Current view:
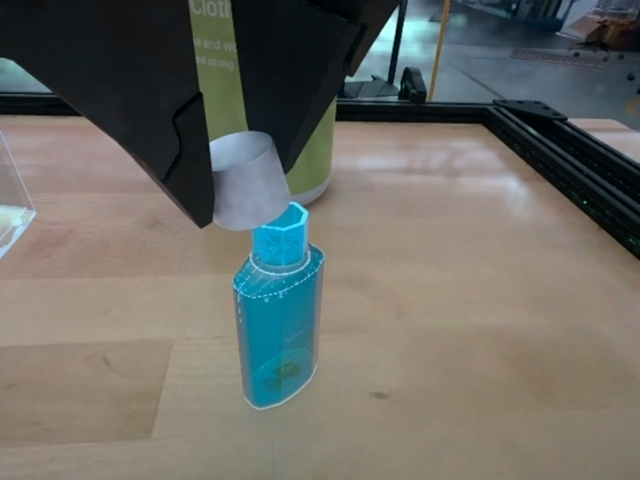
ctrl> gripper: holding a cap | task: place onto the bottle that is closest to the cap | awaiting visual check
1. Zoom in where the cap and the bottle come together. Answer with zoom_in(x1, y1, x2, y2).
zoom_in(140, 110, 330, 300)
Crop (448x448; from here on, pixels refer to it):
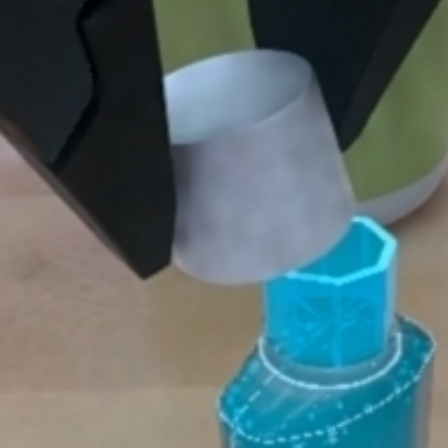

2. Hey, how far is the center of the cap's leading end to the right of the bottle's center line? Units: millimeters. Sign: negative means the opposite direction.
-8.2

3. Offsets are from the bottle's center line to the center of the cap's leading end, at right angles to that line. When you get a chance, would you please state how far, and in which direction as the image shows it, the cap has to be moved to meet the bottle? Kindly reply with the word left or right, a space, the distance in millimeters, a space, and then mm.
right 8.2 mm

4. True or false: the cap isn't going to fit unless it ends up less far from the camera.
False

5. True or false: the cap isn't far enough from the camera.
True

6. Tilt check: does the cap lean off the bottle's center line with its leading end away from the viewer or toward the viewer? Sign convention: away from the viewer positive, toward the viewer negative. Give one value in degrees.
+1

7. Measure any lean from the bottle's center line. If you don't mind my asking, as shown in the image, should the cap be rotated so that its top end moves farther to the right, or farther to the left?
Its top end should move 14° farther to the right.

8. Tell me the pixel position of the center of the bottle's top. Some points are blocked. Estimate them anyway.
(330, 246)

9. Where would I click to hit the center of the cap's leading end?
(264, 227)

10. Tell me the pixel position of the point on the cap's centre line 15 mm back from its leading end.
(226, 118)

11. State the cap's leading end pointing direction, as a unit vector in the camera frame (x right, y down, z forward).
[0.19, 0.77, 0.62]

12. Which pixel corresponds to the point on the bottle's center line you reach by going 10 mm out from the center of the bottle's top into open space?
(329, 180)

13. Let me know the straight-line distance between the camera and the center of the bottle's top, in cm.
12.6 cm

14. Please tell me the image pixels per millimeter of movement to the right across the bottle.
7.5

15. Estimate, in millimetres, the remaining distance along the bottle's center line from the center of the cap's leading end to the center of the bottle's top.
7.3 mm

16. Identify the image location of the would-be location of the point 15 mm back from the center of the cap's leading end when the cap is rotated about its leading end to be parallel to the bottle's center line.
(258, 113)

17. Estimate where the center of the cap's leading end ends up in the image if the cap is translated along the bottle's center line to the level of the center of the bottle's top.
(267, 276)
